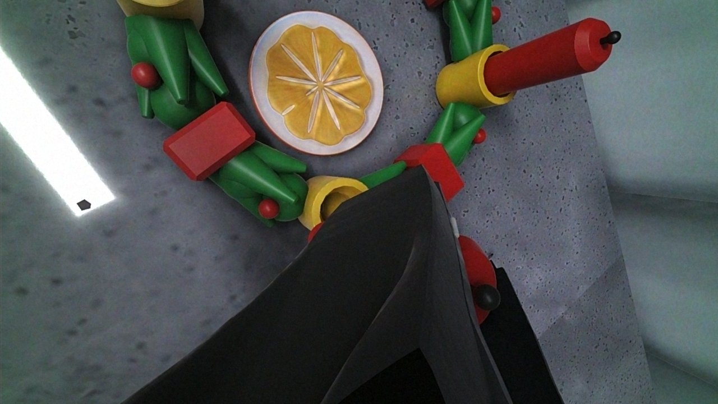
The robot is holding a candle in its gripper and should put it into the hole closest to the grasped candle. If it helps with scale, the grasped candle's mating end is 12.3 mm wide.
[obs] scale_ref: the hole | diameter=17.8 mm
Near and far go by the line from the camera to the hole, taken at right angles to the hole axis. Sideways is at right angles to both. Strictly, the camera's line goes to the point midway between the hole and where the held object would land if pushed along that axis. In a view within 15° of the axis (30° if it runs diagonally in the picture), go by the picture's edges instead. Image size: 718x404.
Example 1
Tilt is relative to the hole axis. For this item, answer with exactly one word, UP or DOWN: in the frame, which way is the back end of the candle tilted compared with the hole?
UP

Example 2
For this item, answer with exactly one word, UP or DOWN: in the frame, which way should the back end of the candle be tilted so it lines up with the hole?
DOWN

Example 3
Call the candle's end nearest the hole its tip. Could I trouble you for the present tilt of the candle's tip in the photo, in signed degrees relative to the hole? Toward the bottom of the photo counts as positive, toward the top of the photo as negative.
+6°

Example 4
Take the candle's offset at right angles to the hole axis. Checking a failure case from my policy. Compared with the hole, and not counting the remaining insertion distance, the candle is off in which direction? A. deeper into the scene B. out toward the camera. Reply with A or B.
B

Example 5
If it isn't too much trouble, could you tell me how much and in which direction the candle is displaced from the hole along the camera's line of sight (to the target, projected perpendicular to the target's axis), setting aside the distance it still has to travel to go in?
4.2 mm toward the camera

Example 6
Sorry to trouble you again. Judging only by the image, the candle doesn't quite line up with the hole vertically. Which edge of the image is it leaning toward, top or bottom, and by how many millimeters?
Bottom, 11.3 mm

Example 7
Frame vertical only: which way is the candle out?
Toward the bottom

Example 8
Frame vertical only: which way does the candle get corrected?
Toward the top
